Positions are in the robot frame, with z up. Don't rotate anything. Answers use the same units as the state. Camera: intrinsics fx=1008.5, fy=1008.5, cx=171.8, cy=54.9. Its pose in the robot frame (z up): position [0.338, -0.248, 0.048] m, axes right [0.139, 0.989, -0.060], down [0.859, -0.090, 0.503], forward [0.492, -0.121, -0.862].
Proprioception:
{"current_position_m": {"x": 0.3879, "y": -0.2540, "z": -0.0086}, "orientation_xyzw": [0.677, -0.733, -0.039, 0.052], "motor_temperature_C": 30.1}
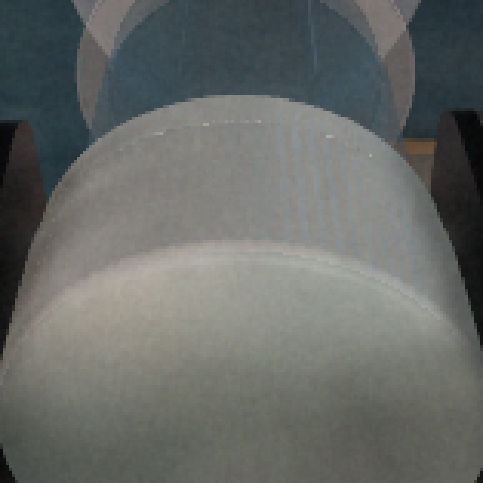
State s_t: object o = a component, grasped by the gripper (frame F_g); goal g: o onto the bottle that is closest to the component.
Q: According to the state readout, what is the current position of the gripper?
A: {"x": 0.3879, "y": -0.2540, "z": -0.0086}

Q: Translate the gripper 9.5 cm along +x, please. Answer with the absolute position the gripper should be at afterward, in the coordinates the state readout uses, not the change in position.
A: {"x": 0.4829, "y": -0.2540, "z": -0.0086}
